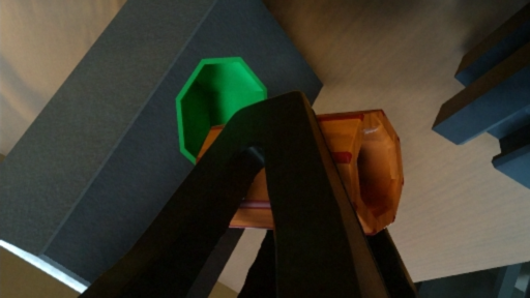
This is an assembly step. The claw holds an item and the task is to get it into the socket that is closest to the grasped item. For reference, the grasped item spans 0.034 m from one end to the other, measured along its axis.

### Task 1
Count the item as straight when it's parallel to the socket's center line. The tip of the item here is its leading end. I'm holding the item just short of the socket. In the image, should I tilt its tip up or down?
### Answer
Up
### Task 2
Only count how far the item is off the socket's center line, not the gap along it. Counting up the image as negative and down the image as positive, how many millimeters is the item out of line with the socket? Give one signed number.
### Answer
+11.7 mm
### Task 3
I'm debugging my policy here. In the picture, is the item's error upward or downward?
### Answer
Downward
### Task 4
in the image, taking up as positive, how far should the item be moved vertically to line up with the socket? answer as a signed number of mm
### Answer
+11.7 mm
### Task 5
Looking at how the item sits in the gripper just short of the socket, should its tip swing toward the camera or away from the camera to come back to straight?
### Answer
Its tip should swing 8° away from the camera.
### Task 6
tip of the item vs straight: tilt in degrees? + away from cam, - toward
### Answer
-8°
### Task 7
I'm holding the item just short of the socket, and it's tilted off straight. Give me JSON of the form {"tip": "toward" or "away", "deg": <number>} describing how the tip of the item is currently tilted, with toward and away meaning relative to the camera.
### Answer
{"tip": "toward", "deg": 8}
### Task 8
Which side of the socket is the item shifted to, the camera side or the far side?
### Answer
The camera side, 0.8 mm.
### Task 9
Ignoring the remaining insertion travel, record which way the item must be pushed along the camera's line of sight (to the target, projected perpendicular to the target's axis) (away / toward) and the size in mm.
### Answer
Away, 0.8 mm
